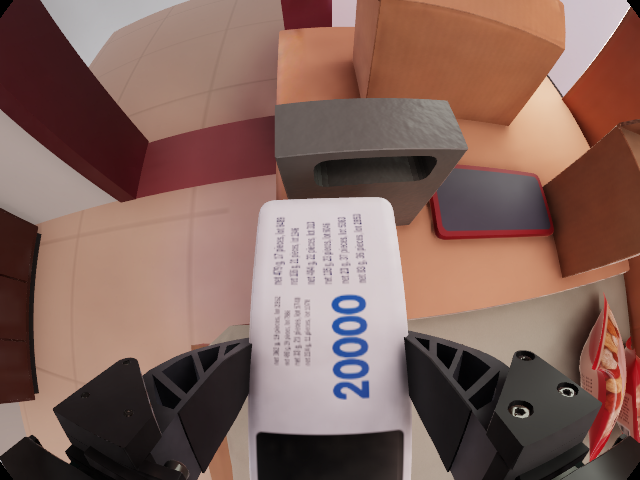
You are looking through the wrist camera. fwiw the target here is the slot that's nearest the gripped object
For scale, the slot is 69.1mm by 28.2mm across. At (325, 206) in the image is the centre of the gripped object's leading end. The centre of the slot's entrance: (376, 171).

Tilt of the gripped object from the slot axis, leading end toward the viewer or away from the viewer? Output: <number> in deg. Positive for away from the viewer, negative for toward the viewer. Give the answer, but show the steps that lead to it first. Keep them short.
If it were straight, the gripped object would be seen about 66° from end-on
It's seen about 57° from end-on
Its rear end leans 66 - 57 = 9° toward the viewer, so its leading end points away from the viewer
Answer: 9

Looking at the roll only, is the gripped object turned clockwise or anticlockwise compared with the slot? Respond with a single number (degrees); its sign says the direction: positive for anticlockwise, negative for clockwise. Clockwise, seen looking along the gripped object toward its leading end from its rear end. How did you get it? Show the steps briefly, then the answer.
Across its leading end, its midline runs from (269, 208) to (382, 205)
Matched to the slot, that would run from (269, 208) to (382, 205)
So it's rolled about 0°
Answer: 0

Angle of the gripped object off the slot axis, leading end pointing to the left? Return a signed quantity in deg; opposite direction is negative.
-3

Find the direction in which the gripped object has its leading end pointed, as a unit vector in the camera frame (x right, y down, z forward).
[-0.01, -0.90, 0.43]

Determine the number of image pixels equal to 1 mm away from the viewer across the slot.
0.9

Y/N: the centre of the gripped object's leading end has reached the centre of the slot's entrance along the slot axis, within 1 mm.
No

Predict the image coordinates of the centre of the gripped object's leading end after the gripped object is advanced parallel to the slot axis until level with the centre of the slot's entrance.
(322, 178)
